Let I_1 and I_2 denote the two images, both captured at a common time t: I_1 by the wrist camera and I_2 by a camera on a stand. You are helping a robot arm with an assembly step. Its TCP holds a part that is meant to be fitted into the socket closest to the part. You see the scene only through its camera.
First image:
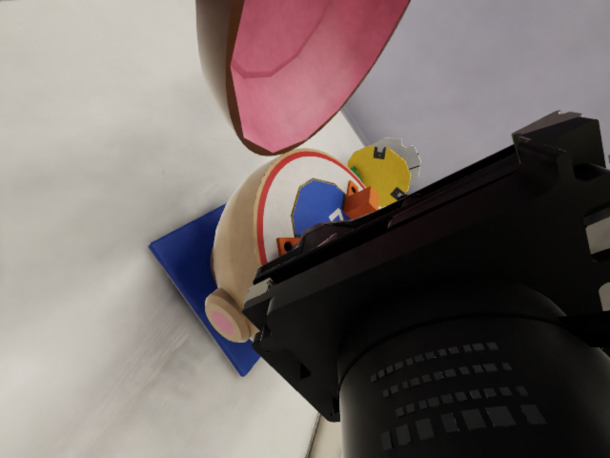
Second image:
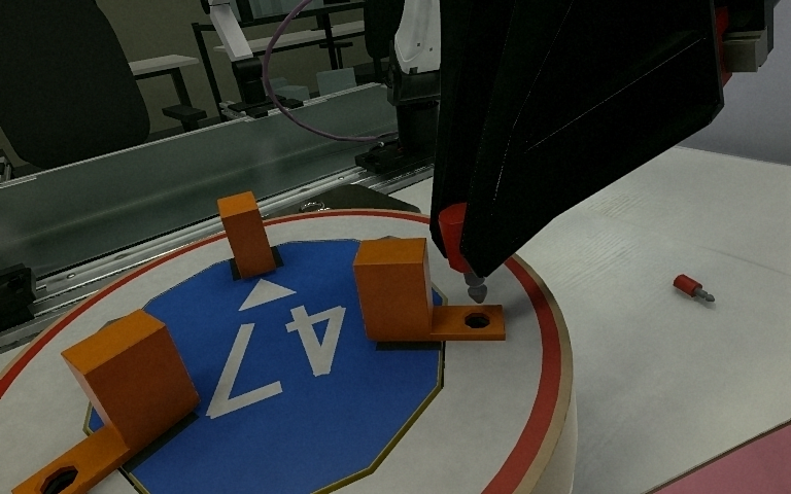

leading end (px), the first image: (292, 249)
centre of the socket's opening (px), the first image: (289, 247)
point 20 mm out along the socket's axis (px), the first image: (309, 239)
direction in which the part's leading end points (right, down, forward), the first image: [-0.78, 0.28, 0.56]
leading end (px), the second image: (480, 301)
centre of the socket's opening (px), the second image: (477, 318)
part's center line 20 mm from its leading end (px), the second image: (467, 247)
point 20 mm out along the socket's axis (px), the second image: (474, 263)
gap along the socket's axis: 4 mm
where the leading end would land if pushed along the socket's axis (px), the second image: (480, 313)
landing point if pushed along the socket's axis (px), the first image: (288, 250)
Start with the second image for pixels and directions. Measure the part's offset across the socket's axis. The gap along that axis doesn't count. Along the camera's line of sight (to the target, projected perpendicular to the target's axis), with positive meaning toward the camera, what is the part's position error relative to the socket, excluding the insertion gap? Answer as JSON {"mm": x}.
{"mm": -3}
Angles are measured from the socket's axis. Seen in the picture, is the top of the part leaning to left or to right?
left
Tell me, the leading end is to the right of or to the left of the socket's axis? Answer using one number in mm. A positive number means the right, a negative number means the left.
1
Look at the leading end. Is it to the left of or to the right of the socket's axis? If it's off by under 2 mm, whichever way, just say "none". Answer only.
none
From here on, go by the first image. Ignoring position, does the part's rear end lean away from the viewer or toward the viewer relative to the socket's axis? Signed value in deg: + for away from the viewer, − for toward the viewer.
8
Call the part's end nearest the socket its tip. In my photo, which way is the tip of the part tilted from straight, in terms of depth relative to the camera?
Toward the camera
